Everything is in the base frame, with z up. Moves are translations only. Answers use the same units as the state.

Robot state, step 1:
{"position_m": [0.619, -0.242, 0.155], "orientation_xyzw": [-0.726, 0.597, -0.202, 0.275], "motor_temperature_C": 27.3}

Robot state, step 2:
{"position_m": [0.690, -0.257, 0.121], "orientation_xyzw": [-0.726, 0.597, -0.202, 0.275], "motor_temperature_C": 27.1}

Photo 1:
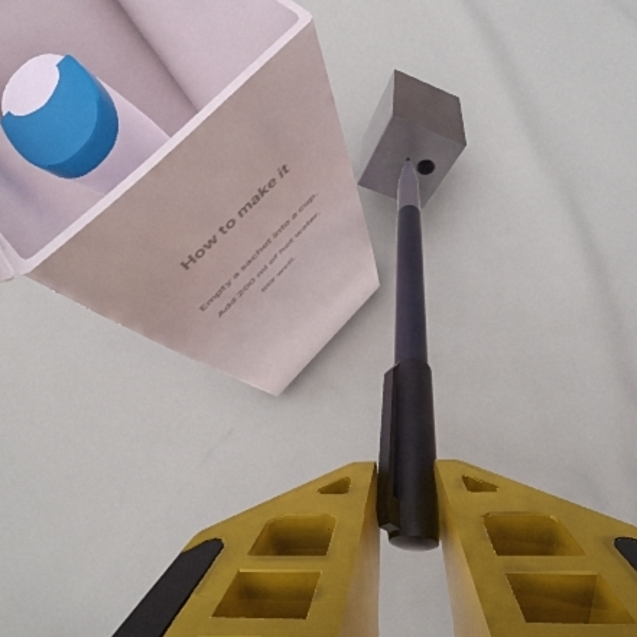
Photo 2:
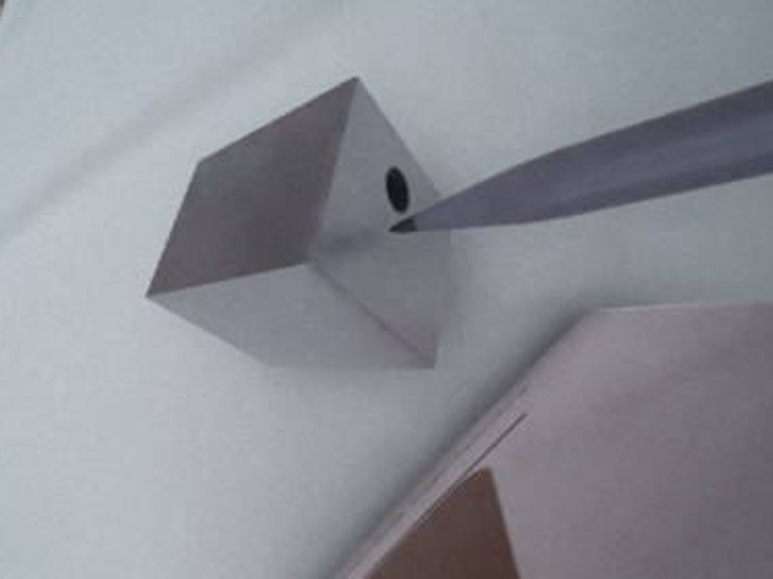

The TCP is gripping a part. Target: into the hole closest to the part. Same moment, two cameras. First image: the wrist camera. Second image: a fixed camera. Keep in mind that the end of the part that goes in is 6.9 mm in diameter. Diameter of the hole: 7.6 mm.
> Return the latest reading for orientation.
[-0.726, 0.597, -0.202, 0.275]
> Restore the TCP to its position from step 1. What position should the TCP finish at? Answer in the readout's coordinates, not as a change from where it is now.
[0.619, -0.242, 0.155]
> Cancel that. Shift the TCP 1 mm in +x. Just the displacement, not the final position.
[0.001, 0.000, 0.000]
